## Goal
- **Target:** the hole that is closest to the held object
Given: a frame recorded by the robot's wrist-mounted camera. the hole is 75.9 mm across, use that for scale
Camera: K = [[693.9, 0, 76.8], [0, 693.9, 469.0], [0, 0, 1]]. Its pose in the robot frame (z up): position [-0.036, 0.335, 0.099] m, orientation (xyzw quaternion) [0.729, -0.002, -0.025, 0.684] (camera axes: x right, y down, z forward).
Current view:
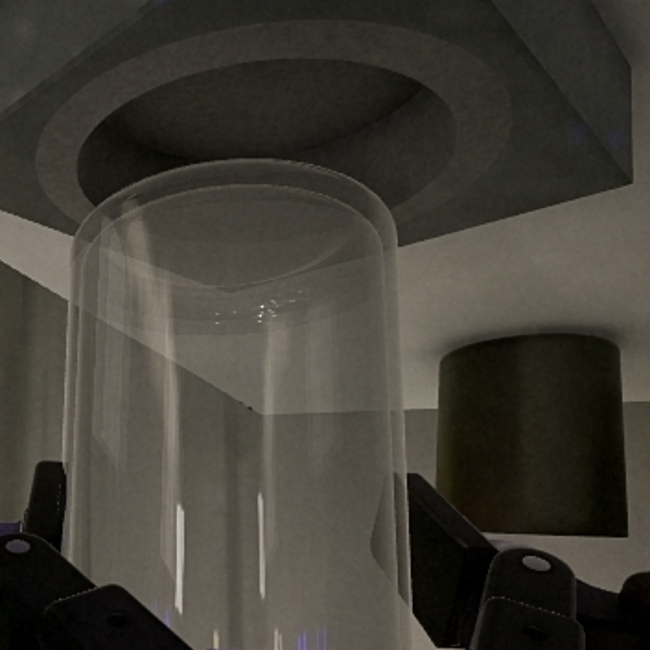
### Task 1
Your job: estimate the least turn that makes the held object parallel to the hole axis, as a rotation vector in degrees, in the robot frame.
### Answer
[5, 0, 0]
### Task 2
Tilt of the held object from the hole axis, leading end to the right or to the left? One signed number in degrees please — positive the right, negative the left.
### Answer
-1.2
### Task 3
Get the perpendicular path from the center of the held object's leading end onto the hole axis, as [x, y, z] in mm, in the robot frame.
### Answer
[2.7, 19.1, 0.0]
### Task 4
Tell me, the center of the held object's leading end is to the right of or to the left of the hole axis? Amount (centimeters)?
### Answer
0.61 cm left
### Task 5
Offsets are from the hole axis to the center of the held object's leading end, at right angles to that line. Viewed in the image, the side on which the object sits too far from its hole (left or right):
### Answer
Left
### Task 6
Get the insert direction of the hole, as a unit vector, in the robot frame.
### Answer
[0.00, 0.00, -1.00]
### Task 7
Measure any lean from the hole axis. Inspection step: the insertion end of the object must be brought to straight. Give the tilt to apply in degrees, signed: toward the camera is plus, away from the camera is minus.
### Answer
4.6°
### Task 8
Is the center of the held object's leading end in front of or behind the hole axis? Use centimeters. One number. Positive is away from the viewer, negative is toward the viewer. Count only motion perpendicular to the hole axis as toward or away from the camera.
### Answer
1.83
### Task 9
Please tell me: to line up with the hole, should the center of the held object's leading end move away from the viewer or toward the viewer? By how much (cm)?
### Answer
1.83 cm toward
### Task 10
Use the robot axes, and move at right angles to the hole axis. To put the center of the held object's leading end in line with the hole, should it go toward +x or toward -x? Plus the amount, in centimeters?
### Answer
0.27 cm +x
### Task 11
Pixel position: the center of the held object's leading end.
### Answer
(225, 237)
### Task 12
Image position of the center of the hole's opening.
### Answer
(254, 174)
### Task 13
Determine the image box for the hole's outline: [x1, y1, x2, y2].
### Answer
[76, 58, 457, 244]
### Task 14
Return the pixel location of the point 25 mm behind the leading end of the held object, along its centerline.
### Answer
(225, 337)
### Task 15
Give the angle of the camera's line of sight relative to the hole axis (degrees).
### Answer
63.7
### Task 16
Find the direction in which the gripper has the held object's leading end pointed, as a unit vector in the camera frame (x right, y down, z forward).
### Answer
[0.03, -0.99, 0.14]
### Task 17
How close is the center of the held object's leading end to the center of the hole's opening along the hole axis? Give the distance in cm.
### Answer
0.59 cm
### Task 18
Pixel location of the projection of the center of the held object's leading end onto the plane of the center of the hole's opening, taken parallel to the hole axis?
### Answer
(225, 213)
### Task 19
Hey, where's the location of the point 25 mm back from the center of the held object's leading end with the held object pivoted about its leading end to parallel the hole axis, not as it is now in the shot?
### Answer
(223, 340)
